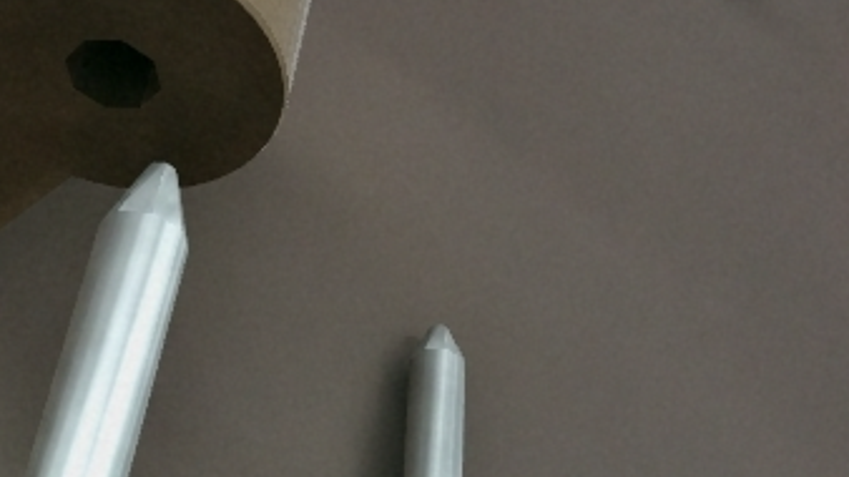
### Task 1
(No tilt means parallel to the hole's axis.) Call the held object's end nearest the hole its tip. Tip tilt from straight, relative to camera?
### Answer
6° toward the camera.
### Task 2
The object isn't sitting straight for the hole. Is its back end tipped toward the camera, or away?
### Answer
Away
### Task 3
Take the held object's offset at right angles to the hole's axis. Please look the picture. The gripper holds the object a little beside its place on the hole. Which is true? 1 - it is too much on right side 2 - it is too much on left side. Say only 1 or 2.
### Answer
1
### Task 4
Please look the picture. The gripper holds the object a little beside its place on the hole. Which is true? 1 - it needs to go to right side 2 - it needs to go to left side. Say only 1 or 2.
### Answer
2
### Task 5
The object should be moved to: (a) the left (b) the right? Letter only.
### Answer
a
